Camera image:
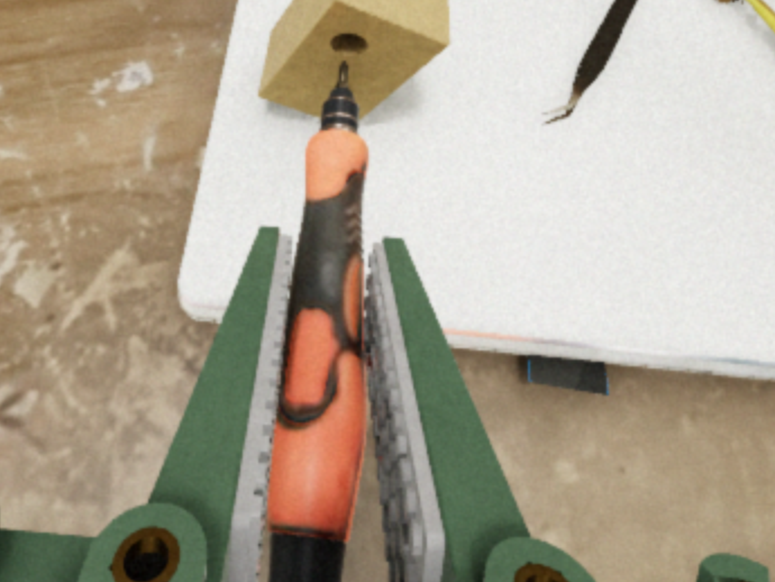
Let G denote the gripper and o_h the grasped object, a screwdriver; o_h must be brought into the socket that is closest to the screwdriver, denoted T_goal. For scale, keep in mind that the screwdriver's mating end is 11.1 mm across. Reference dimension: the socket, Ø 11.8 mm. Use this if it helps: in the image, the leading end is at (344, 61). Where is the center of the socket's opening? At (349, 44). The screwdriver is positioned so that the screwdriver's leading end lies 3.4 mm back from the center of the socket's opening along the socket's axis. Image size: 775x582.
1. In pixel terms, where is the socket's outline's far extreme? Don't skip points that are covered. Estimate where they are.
(348, 55)

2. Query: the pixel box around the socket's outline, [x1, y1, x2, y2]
[330, 33, 367, 55]

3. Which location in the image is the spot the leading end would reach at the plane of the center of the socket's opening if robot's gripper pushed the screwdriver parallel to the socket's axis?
(345, 52)

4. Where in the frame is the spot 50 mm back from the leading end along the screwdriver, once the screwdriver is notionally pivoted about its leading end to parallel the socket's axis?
(329, 213)

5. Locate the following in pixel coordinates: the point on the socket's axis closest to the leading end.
(348, 53)

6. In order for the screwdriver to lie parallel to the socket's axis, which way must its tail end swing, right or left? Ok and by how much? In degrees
left, 1°

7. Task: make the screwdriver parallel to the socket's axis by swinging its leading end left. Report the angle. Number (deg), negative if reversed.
-1

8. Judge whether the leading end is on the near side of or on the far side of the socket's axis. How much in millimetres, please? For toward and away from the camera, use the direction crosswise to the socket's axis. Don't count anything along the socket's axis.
far side, 4.3 mm

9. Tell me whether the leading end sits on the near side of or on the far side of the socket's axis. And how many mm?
far side, 4.3 mm

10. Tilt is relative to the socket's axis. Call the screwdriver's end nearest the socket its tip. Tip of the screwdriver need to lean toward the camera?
Yes

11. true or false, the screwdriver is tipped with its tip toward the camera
false
